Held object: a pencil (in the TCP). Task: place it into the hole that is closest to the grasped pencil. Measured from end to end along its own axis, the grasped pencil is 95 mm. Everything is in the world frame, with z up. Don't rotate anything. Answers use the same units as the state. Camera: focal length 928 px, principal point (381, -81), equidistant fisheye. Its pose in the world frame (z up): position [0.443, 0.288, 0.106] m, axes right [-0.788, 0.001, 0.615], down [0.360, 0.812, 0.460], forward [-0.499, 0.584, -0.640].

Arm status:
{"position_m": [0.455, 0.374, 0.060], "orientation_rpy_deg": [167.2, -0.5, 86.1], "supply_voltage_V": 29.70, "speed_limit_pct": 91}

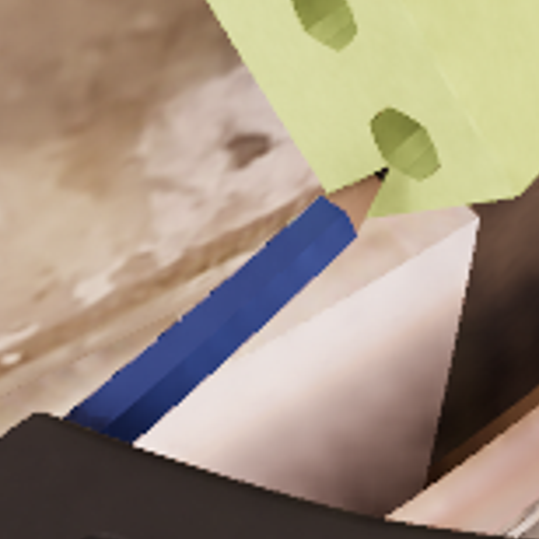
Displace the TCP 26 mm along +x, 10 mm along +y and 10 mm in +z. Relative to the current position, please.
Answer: [0.026, 0.010, 0.010]

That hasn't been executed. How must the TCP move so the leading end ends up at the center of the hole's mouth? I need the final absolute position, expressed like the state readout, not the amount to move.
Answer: [0.453, 0.371, 0.060]
